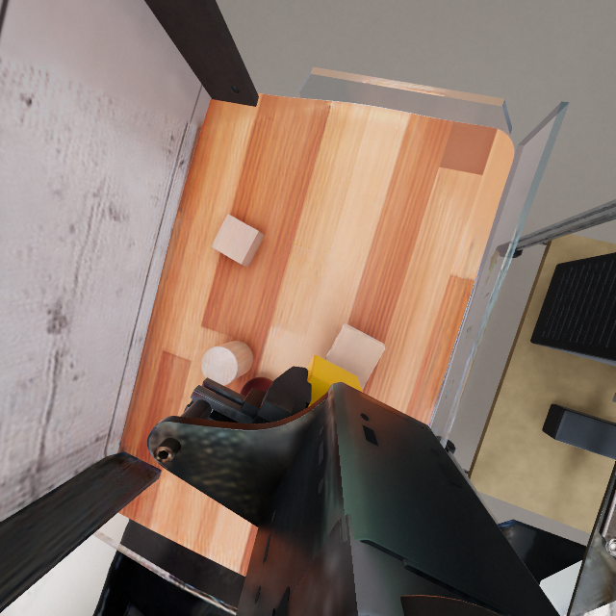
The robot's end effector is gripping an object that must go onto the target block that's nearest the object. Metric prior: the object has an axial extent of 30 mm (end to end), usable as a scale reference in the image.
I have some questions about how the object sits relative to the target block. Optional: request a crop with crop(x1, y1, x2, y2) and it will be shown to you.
crop(220, 300, 420, 500)
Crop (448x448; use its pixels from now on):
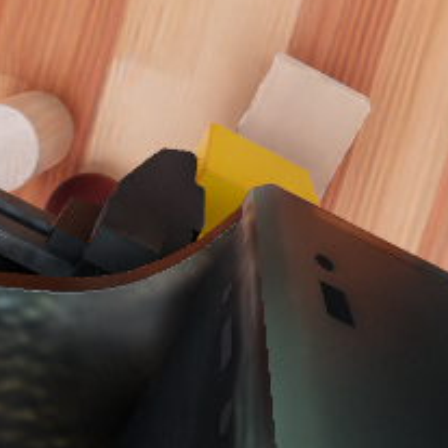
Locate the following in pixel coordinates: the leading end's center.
(232, 193)
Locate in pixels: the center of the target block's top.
(272, 175)
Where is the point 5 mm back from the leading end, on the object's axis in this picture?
(233, 202)
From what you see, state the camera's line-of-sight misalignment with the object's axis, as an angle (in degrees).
25
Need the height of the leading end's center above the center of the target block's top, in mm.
15
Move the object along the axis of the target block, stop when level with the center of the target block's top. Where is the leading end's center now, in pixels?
(239, 176)
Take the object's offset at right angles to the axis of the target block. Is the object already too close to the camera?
No
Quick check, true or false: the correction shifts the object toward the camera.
True
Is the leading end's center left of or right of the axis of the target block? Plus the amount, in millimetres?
9 mm left
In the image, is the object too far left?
Yes
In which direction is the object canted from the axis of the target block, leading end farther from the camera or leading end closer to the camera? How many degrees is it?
6° closer
